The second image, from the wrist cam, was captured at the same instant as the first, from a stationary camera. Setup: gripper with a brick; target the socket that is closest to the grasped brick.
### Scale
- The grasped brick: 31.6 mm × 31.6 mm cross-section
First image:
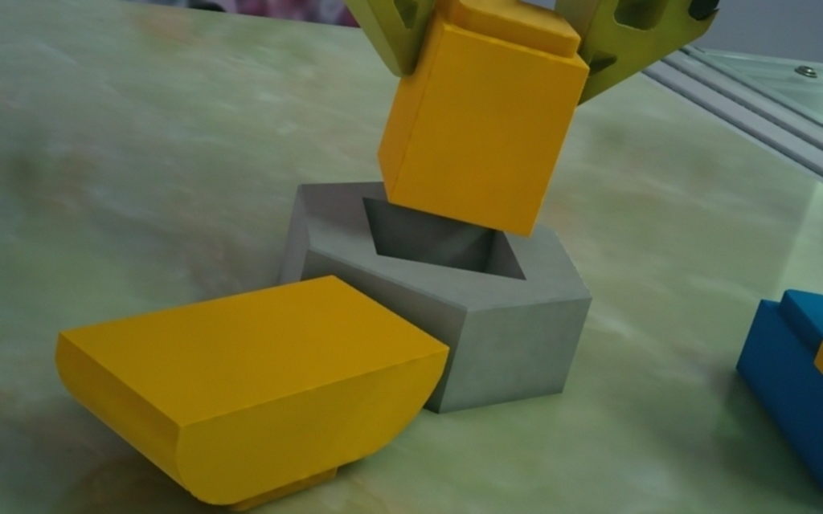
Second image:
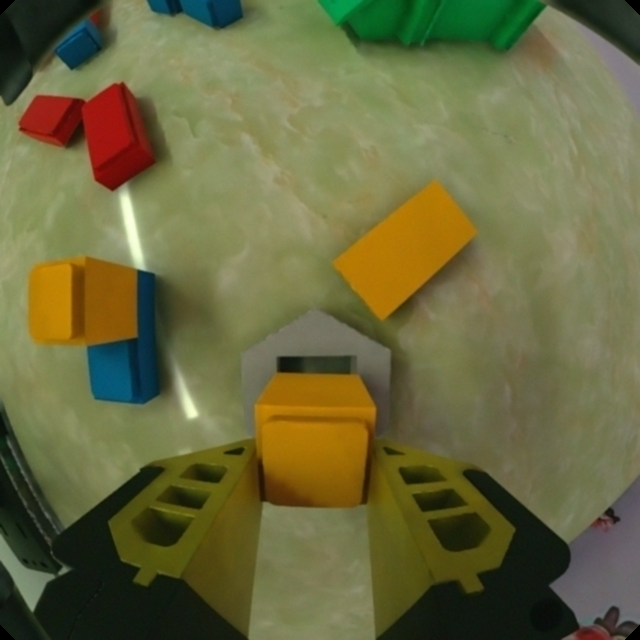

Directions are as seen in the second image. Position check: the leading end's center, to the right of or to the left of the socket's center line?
left
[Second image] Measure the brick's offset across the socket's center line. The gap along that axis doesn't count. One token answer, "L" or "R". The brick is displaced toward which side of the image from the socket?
L
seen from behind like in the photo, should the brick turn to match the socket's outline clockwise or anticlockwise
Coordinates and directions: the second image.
anticlockwise
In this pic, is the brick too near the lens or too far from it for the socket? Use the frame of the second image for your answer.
Too far
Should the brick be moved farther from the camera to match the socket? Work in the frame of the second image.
No
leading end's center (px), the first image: (450, 194)
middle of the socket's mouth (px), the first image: (441, 237)
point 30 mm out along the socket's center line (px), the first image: (475, 109)
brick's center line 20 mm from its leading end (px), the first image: (478, 110)
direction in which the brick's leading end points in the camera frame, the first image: [-0.29, 0.89, 0.34]
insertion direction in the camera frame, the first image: [-0.24, 0.90, 0.37]
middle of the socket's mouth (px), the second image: (317, 395)
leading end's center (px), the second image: (316, 413)
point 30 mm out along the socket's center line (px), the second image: (321, 420)
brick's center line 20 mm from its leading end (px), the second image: (315, 433)
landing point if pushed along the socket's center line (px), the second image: (315, 406)
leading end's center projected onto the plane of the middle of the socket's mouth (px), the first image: (441, 229)
